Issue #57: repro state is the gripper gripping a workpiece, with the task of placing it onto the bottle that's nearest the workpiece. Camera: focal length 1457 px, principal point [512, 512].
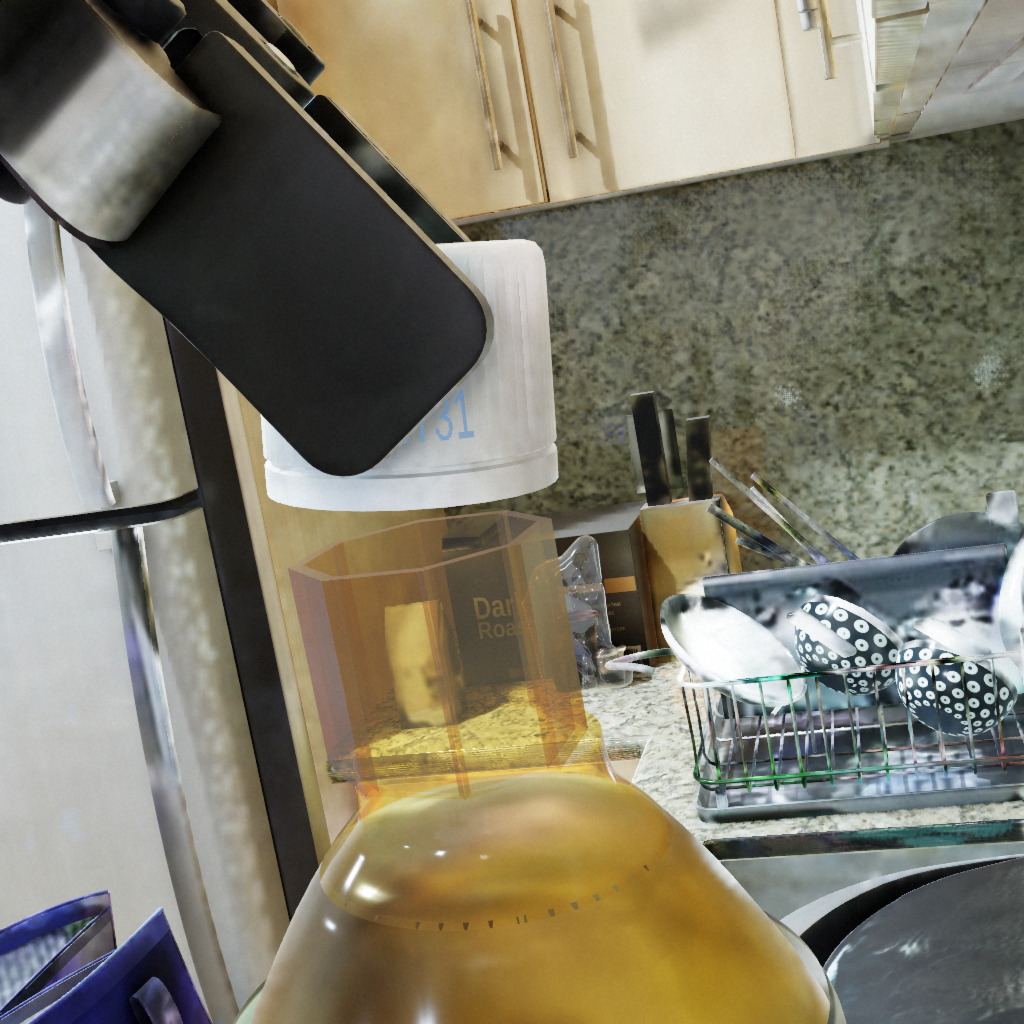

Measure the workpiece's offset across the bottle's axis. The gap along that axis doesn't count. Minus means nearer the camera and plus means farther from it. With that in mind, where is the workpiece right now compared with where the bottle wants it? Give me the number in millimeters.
+9 mm
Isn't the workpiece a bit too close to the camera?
No
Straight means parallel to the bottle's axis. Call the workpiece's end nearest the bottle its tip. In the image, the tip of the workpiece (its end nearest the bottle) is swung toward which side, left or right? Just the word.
left
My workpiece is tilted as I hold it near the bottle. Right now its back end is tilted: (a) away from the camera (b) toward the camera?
b
